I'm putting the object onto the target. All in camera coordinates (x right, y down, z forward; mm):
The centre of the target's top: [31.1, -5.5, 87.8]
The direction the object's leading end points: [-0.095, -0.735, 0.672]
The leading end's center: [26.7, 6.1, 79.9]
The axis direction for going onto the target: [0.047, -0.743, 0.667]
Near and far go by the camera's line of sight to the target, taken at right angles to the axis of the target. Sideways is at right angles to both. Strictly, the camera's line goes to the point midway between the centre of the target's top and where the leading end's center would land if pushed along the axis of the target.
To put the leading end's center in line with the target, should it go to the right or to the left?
Right
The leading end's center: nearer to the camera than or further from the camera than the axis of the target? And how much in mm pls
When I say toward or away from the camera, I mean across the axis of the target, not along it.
0.2 mm further
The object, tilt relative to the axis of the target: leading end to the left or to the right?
Left
